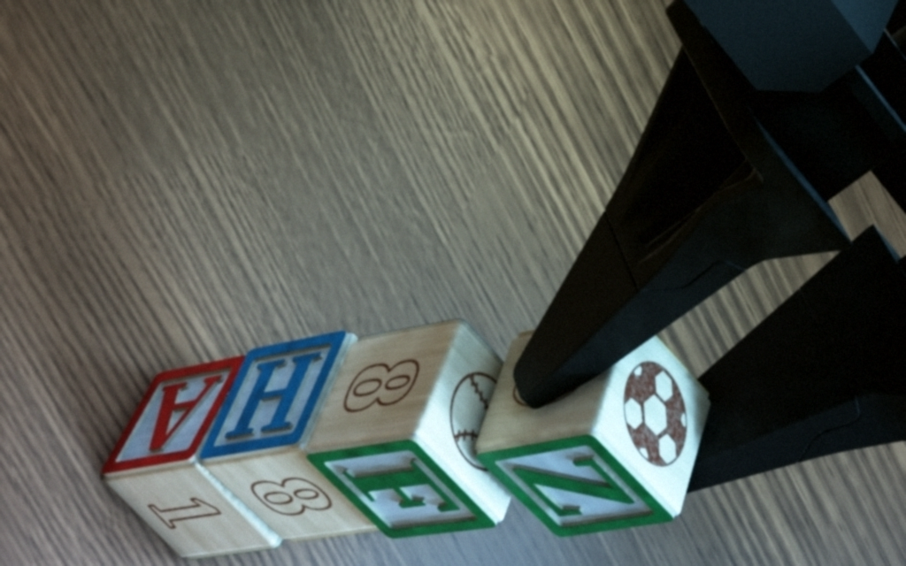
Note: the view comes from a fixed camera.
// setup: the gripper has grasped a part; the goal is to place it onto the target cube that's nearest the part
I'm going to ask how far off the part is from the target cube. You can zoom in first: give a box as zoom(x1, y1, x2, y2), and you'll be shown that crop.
zoom(290, 106, 750, 566)
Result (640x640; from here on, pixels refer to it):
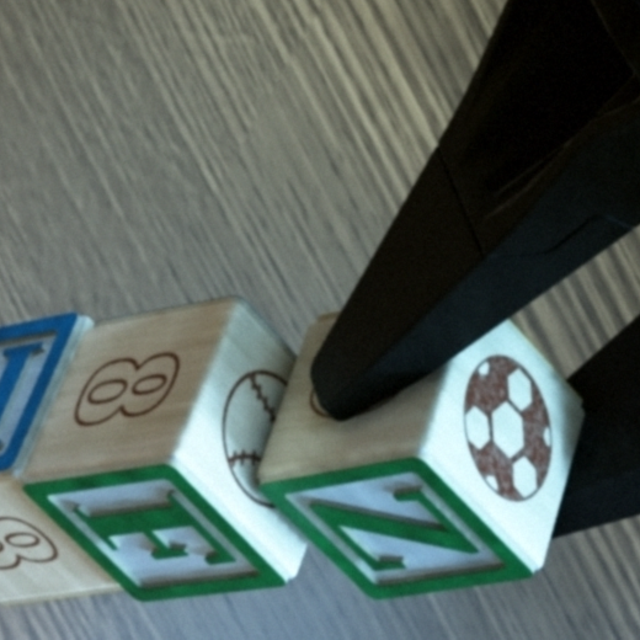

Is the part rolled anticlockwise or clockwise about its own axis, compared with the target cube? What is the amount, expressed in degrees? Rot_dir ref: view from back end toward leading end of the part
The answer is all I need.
Anticlockwise, 1°

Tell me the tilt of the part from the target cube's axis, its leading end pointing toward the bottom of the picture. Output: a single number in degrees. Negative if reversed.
1

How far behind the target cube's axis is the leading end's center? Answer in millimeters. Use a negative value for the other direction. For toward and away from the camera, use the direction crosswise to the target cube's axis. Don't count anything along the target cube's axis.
14.0

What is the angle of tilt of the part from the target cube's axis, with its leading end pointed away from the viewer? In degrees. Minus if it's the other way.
0

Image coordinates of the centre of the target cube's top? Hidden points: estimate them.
[268, 438]

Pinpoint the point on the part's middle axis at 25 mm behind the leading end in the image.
[481, 433]

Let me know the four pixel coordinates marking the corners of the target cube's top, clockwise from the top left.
[240, 290], [359, 417], [296, 588], [170, 461]

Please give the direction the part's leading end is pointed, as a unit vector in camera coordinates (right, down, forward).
[-0.75, 0.18, 0.63]

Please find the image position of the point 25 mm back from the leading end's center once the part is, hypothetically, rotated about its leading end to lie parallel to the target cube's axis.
[481, 436]

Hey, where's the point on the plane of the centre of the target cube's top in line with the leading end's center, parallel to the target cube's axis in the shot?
[335, 459]

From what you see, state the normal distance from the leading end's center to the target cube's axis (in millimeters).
14.7 mm
